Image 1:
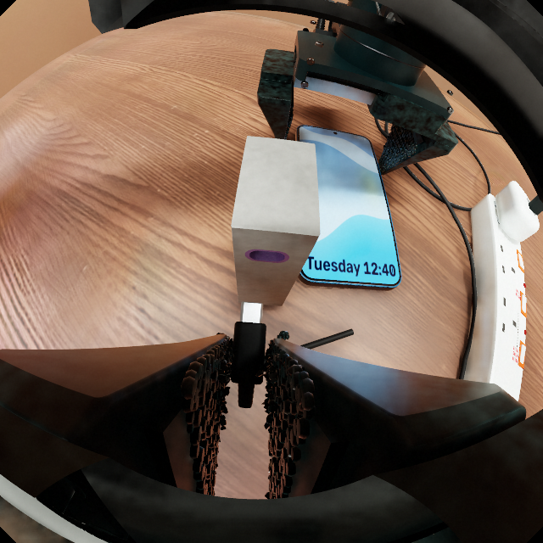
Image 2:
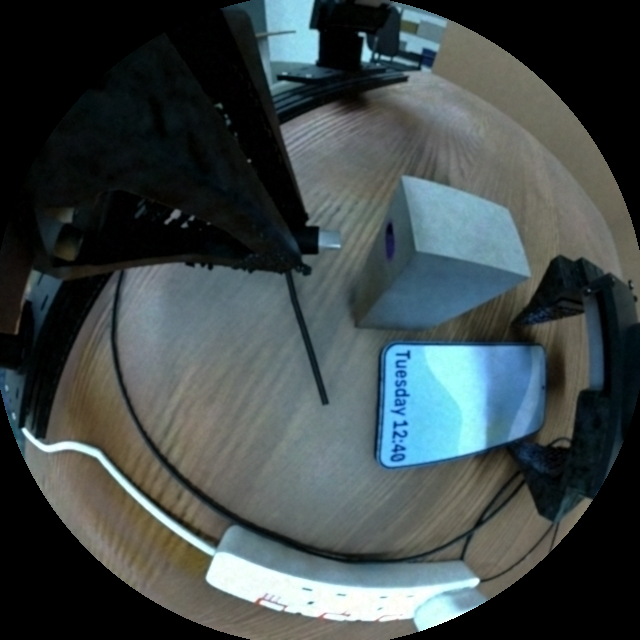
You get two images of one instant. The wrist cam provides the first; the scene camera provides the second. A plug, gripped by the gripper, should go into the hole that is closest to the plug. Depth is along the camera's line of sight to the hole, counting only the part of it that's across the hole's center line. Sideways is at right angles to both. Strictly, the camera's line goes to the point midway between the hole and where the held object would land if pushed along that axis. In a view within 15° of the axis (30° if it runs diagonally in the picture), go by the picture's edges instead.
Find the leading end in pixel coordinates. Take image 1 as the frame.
(252, 302)
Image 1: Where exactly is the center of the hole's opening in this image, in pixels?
(267, 256)
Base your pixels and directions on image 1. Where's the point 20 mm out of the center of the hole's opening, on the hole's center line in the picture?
(263, 310)
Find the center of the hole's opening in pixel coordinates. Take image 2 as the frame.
(389, 240)
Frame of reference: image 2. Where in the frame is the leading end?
(340, 240)
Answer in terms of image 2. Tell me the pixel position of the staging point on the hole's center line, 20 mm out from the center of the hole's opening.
(328, 233)
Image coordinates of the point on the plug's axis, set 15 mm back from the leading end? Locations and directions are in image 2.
(299, 240)
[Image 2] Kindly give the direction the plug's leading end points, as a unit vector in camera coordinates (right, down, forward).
[1.00, 0.03, -0.08]
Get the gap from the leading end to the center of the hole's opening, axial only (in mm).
15.3 mm
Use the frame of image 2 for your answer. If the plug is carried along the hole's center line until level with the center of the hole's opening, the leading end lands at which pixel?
(381, 244)
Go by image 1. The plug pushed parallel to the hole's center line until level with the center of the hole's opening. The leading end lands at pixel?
(255, 264)
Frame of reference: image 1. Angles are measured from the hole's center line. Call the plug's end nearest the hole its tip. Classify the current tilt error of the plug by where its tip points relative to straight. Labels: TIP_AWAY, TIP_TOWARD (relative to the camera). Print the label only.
TIP_TOWARD
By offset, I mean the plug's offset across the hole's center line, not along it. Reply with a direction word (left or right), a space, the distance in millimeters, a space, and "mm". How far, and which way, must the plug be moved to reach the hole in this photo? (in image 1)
right 4.1 mm
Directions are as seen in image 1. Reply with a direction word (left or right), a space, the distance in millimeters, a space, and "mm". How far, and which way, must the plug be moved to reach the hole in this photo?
right 4.1 mm
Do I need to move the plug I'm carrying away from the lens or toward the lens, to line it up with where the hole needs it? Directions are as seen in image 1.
I need to move it toward the lens.
